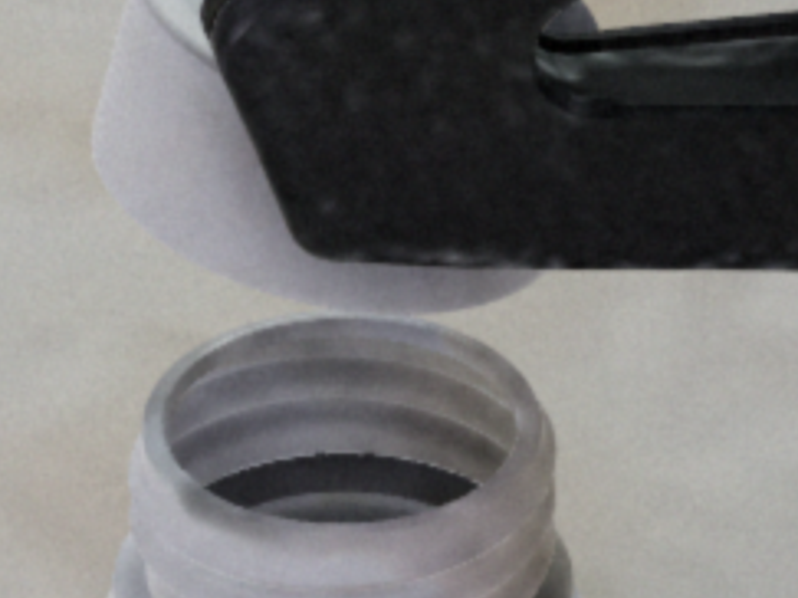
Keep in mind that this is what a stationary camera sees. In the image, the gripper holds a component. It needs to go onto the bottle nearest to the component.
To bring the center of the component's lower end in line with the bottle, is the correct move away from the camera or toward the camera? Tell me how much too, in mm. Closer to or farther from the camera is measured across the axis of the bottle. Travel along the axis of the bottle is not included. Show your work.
Leading end at (329, 184), bottle at (342, 416)
Gap along the axis ≈ 13.5 mm
Pushed straight on, it lands at (331, 391)
Its miss has a component of 25.3 px away from the camera
Scale that way ≈ 10.34 px/mm
Offset = 25.3 / 10.34 = 2.4 mm
So: toward, 2.4 mm
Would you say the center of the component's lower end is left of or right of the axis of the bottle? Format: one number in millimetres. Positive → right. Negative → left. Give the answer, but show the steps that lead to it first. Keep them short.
Leading end at (329, 184), bottle at (342, 416)
Gap along the axis ≈ 13.5 mm
Pushed straight on, it lands at (331, 391)
Its miss has a component of 11.5 px left
Scale that way ≈ 18.21 px/mm
Offset = 11.5 / 18.21 = 0.6 mm
So: -0.6
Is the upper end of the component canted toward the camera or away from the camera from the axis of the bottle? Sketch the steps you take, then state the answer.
If it were straight, the component would be seen about 58° from end-on
It's seen about 61° from end-on
Its upper end leans 61 - 58 = 3° away from the camera, so its leading end points toward the camera
So: away
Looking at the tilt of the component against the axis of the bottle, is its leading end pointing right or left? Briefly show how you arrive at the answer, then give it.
Leading end at (329, 184)
10 mm back along its center line: (367, 23)
If it were straight, that would be at (328, 24)
The difference has a component of 39.3 px right
At about 18.96 px/mm, that's 39.3 / 18.96 = 2.1 mm
Its upper end leans asin(2.1 / 10) = 12° that way, so its leading end points left
So: left
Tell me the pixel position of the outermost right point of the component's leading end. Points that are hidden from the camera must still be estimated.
(567, 225)
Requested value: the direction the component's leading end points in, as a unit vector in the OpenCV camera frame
[-0.17, 0.82, 0.54]
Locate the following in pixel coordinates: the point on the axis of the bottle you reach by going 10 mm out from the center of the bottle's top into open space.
(341, 263)
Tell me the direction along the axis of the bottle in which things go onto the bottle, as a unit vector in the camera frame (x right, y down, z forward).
[0.03, 0.82, 0.58]
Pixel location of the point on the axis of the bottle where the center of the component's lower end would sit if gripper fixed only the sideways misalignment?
(341, 208)
